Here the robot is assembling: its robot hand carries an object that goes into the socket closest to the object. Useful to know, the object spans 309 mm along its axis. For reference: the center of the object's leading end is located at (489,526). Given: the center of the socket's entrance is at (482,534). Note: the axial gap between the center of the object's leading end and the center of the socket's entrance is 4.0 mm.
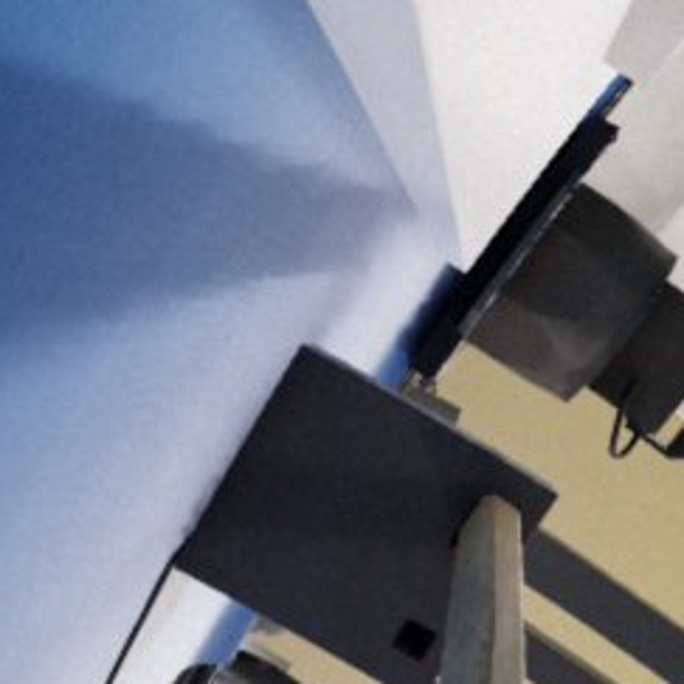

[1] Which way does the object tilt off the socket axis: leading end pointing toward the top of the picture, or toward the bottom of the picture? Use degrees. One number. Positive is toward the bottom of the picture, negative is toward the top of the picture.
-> -9
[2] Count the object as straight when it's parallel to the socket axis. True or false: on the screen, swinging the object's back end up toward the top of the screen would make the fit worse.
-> False
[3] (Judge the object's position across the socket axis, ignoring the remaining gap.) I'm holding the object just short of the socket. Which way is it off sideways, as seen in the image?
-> Right.
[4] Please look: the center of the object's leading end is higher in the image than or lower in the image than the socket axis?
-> Higher
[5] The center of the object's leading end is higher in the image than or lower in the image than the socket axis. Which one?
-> Higher
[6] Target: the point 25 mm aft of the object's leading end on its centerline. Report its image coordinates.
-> (487,555)
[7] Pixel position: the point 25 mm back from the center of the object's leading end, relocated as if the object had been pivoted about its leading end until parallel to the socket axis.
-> (492,540)
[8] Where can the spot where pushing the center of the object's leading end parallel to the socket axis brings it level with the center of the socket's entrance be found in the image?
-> (489,524)
